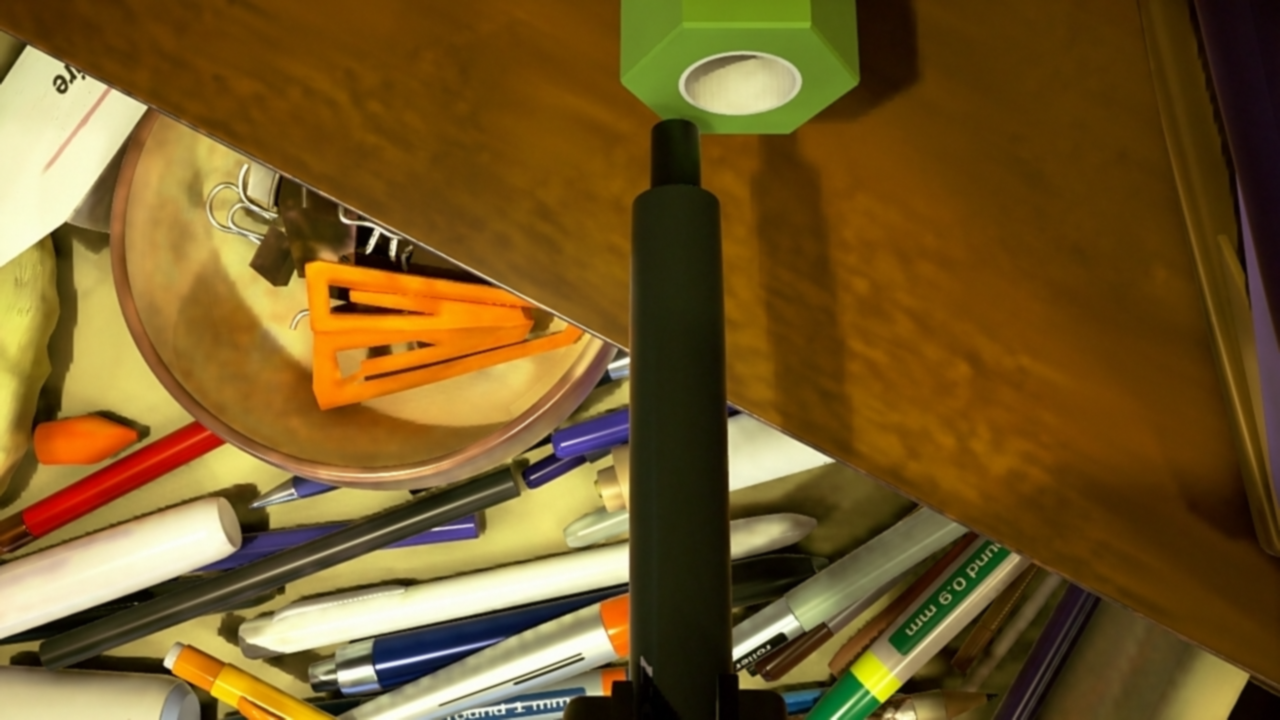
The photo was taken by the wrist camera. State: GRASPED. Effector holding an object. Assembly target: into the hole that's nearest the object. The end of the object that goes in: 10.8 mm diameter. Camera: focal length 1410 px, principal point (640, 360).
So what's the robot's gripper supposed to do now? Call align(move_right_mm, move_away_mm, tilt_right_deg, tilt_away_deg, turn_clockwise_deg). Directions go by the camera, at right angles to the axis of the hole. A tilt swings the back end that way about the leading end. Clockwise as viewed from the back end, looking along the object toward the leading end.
align(7.7, -4.7, 0, 2, 0)

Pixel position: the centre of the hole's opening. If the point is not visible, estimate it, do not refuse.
(740, 84)

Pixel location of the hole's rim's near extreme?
(740, 54)

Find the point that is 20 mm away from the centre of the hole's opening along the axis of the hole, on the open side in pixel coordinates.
(743, 241)

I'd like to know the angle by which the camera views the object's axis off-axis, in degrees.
59

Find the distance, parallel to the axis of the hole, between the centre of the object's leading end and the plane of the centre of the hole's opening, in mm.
3.2 mm

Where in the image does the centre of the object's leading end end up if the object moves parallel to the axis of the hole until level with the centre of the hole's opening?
(674, 106)

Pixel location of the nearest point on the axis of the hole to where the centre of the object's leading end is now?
(740, 108)

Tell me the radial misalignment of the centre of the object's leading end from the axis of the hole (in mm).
9.0

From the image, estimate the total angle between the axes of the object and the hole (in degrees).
2
